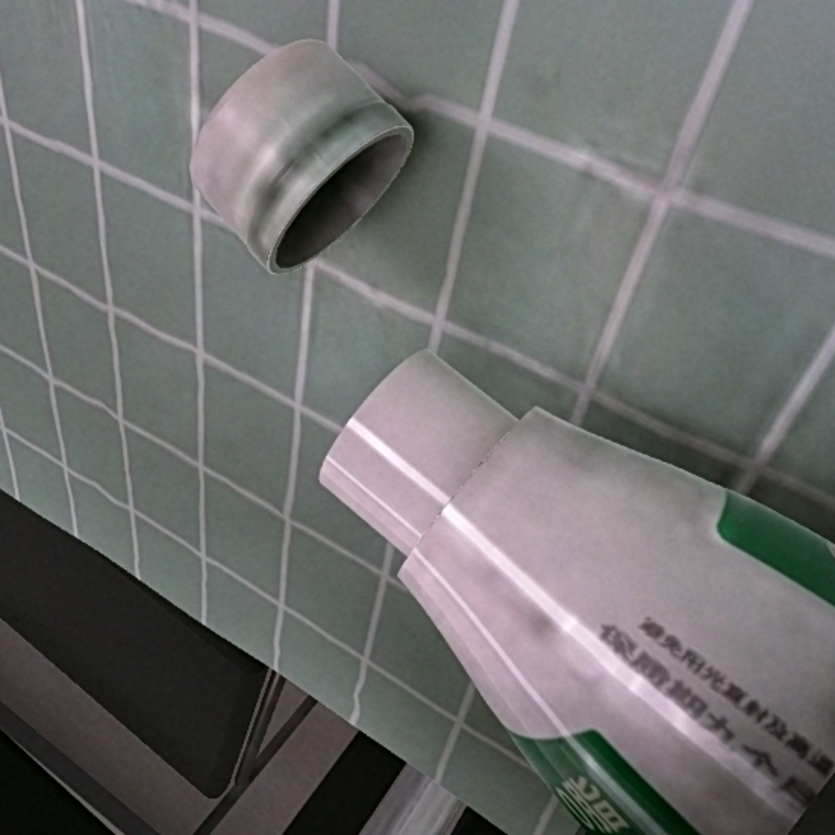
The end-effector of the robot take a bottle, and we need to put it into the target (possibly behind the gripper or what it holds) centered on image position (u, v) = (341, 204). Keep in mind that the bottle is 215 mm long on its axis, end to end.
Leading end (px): (376, 417)
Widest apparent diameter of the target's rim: 181 px
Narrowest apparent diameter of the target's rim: 49 px
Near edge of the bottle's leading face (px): (356, 410)
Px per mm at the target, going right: 5.3
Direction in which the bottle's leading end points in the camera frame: [-0.76, -0.62, 0.18]
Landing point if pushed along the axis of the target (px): (242, 274)
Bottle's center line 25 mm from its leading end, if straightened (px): (473, 522)

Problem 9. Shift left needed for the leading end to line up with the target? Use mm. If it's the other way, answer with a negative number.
-22

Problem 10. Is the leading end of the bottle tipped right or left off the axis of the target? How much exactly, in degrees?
Left, 9°

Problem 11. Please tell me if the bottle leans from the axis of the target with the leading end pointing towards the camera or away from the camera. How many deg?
Away, 9°

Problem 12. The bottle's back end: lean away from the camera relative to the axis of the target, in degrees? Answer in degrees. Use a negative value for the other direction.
-9

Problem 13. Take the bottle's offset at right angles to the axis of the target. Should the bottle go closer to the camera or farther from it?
Farther
